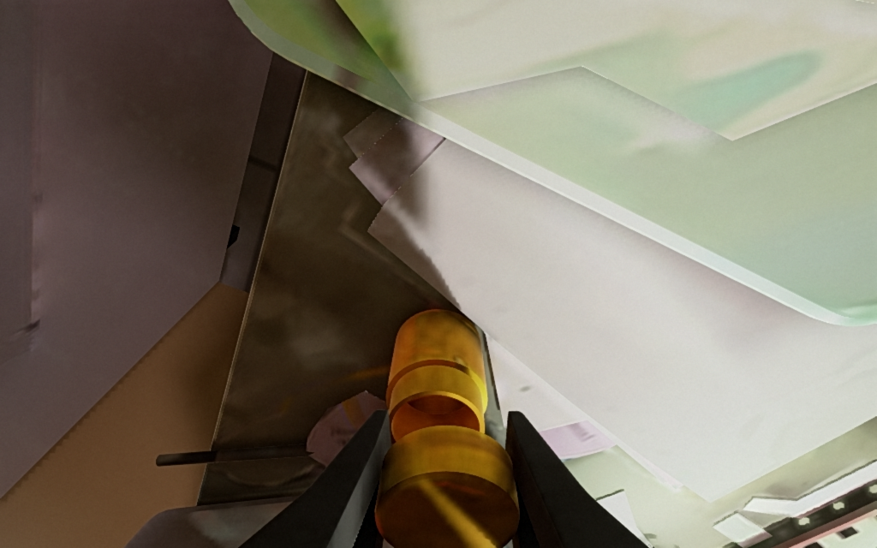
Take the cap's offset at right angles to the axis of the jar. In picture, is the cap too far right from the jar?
Yes
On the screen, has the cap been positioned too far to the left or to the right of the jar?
It has been positioned too far to the right.
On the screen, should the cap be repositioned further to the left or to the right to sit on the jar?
It should be repositioned further to the left.
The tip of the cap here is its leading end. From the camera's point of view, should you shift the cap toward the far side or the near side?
The far side
